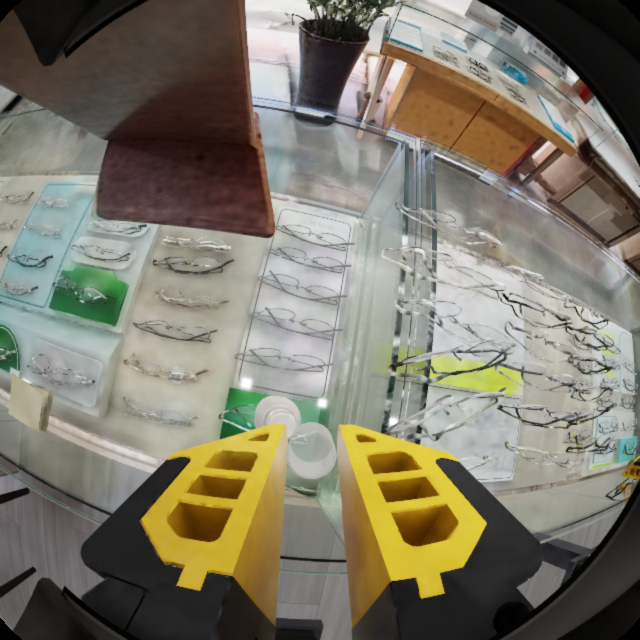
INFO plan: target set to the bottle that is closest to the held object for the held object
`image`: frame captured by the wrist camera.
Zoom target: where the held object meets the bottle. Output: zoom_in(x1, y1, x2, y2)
zoom_in(250, 370, 350, 470)
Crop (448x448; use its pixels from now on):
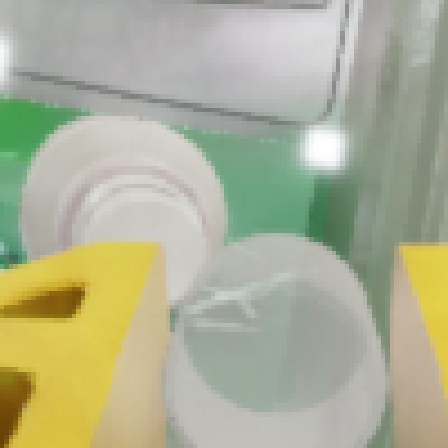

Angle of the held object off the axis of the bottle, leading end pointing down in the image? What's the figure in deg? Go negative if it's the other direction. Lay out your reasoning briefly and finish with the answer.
Leading end at (276, 324)
20 mm back along its center line: (274, 373)
If it were straight, that would be at (318, 364)
The difference has a component of 8.3 px down in the image
At about 13.19 px/mm, that's 8.3 / 13.19 = 0.6 mm
Its rear end leans asin(0.6 / 20) = 2° that way, so its leading end points up in the image
Answer: -2

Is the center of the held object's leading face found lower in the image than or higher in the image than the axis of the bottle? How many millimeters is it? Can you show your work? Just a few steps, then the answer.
Leading end at (276, 324), bottle at (147, 254)
Gap along the axis ≈ 25.9 mm
Pushed straight on, it lands at (238, 288)
Its miss has a component of 34.7 px down in the image
Scale that way ≈ 9.27 px/mm
Offset = 34.7 / 9.27 = 3.7 mm
Answer: lower, 3.7 mm

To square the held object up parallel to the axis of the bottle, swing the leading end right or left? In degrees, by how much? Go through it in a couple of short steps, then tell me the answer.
Leading end at (276, 324)
20 mm back along its center line: (274, 373)
If it were straight, that would be at (318, 364)
The difference has a component of 43.5 px left
At about 13.66 px/mm, that's 43.5 / 13.66 = 3.2 mm
Its rear end leans asin(3.2 / 20) = 9° that way, so its leading end points right
Answer: left, 9°
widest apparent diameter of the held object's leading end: 189 px
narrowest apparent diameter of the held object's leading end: 179 px
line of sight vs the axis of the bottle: 7°
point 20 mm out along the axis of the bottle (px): (161, 275)
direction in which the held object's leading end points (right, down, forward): [-0.02, 0.22, 0.97]
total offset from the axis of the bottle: 10.3 mm
